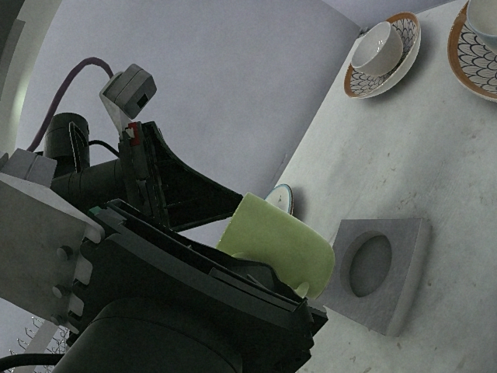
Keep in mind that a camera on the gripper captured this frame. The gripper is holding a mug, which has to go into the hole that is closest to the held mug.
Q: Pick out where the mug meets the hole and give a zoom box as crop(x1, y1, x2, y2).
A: crop(190, 123, 440, 373)
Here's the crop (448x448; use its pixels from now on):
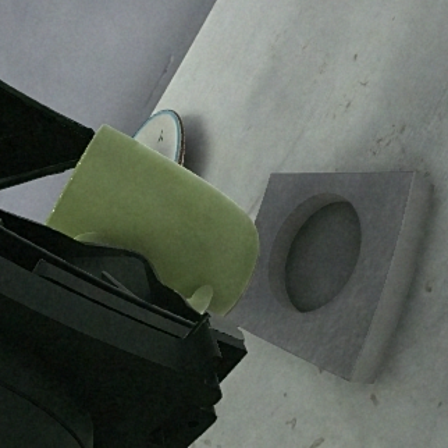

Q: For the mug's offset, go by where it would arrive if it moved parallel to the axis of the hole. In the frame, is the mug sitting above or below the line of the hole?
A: Below

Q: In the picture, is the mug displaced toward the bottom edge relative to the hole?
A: Yes

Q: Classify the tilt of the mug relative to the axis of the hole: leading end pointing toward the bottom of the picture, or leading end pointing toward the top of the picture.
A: down

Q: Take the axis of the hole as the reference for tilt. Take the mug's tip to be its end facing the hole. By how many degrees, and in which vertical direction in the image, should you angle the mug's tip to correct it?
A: 5° up

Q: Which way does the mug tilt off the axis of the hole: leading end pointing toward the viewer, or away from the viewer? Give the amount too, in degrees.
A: toward, 15°

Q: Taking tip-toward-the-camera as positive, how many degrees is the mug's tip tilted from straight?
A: 15 degrees

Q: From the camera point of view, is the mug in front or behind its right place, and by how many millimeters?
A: Behind, 9.3 mm
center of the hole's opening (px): (311, 251)
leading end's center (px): (231, 277)
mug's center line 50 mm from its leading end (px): (152, 238)
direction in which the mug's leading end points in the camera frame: [0.88, 0.48, -0.05]
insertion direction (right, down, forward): [0.88, 0.43, 0.22]
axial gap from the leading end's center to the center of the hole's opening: 42.1 mm
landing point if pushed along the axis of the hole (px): (282, 294)
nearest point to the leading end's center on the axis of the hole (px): (261, 230)
